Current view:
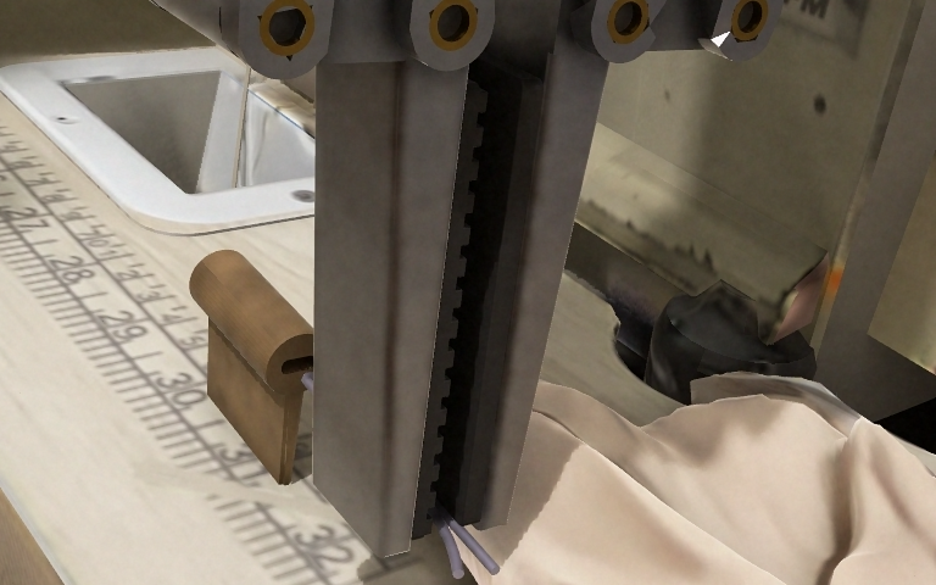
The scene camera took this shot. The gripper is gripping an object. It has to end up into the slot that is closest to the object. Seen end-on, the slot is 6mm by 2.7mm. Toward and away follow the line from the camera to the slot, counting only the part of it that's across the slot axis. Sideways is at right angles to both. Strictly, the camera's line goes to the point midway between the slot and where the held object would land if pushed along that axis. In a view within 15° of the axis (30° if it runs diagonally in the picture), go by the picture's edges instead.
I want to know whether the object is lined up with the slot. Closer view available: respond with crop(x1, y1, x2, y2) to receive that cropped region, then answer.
crop(230, 300, 360, 430)
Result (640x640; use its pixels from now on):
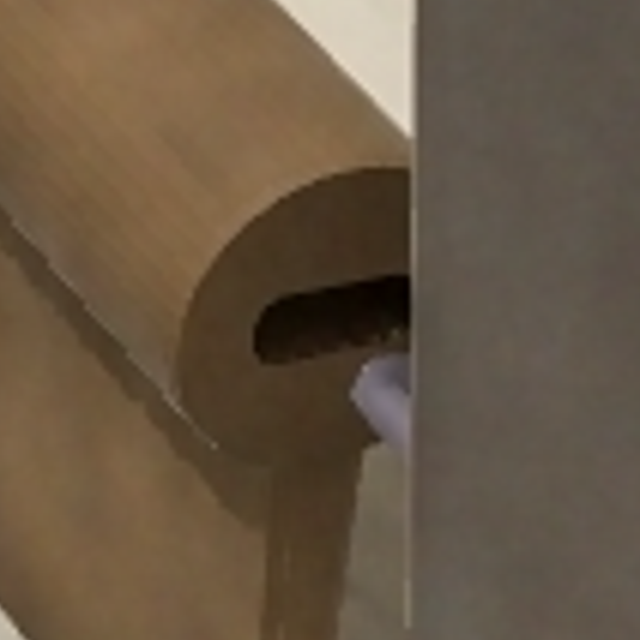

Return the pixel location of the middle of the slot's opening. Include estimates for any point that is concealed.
(336, 319)

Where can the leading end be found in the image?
(394, 363)

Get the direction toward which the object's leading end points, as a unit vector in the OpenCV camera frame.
[-0.55, -0.47, 0.69]

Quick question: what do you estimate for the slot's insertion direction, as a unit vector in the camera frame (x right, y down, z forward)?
[-0.55, -0.46, 0.70]

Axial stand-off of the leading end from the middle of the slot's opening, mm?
5.4 mm

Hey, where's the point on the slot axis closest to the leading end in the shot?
(413, 402)

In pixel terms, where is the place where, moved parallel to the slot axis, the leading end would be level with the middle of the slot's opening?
(317, 280)

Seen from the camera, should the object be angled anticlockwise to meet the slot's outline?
Yes

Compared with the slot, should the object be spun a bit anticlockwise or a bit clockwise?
anticlockwise

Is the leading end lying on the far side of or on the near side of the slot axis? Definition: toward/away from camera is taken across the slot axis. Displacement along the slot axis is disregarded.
Near side

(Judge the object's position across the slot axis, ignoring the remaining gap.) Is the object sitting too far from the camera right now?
No
